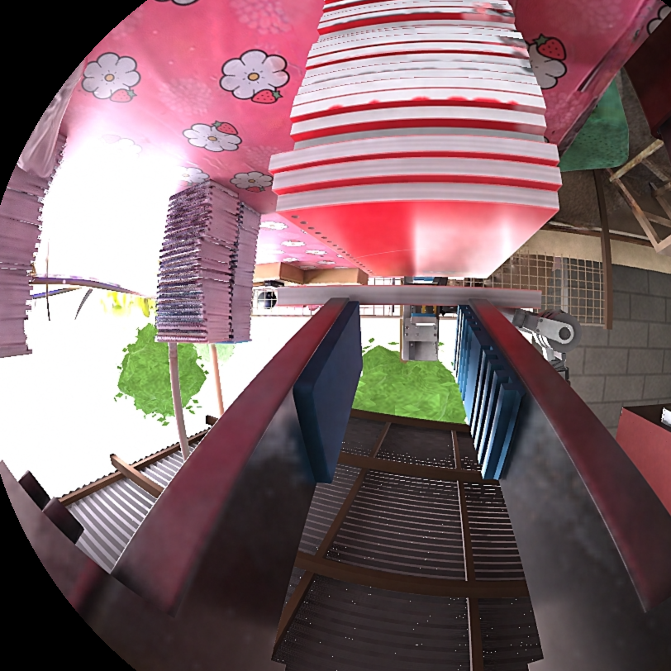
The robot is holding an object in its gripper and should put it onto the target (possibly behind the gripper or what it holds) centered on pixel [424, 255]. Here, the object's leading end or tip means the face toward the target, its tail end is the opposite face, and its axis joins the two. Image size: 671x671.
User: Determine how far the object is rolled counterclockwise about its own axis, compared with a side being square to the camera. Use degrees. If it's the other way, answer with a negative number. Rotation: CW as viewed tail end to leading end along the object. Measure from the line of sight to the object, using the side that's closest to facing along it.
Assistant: -1
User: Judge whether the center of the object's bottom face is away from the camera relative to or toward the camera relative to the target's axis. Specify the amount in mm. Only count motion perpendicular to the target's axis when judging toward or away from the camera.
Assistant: away, 10.0 mm
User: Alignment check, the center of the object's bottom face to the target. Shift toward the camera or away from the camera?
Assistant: toward
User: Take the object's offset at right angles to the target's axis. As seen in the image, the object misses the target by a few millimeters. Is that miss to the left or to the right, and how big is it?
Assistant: To the left, 7.5 mm
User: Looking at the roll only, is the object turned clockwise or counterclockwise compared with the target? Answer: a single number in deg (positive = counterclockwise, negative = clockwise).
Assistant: -7
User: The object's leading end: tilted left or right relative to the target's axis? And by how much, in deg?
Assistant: left, 1 degree
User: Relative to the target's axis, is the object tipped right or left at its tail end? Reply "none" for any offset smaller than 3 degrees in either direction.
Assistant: none
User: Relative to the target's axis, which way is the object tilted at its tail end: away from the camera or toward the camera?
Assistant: away
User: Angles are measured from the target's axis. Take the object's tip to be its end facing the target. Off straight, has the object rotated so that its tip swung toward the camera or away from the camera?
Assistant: Toward the camera
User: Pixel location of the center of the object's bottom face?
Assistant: (407, 288)
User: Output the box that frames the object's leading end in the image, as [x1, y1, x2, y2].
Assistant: [277, 287, 541, 291]
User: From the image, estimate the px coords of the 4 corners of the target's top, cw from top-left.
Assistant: (273, 212), (561, 210), (486, 278), (371, 276)
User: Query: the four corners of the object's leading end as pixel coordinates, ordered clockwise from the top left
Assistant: (277, 287), (541, 290), (461, 291), (351, 290)
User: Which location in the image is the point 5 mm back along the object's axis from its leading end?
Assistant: (407, 298)
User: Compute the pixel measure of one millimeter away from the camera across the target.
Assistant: 0.5
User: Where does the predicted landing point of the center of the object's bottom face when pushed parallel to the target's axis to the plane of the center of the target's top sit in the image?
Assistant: (408, 259)
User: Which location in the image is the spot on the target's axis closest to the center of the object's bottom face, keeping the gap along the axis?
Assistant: (423, 286)
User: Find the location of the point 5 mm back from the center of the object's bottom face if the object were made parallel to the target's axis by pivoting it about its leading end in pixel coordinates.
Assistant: (407, 298)
